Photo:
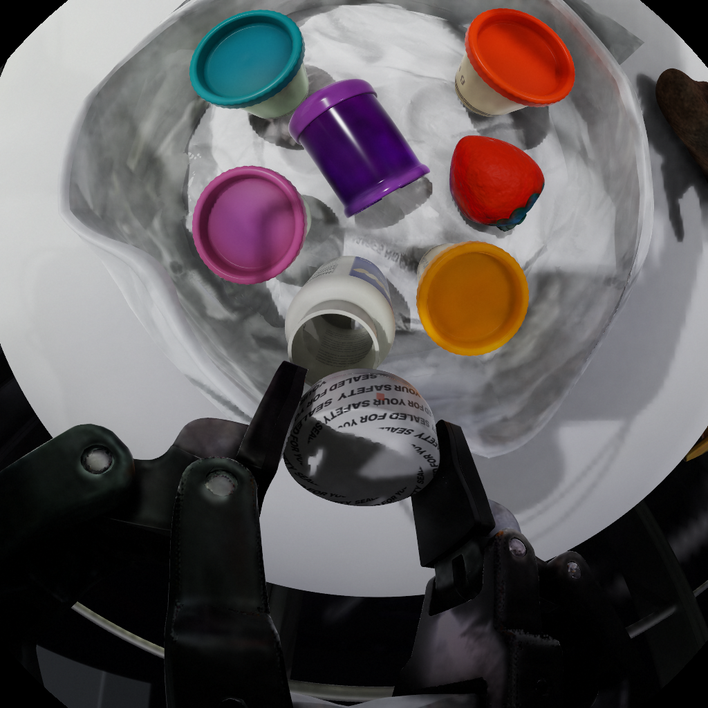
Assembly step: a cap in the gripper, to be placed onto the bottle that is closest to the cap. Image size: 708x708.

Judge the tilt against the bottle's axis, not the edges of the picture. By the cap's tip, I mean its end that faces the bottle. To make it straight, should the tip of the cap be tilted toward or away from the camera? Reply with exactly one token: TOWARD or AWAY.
AWAY
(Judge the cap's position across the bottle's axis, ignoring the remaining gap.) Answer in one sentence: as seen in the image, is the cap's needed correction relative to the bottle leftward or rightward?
Its needed correction is leftward.
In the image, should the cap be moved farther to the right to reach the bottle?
No
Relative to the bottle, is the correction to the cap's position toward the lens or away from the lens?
Toward the lens
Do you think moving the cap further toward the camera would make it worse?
No
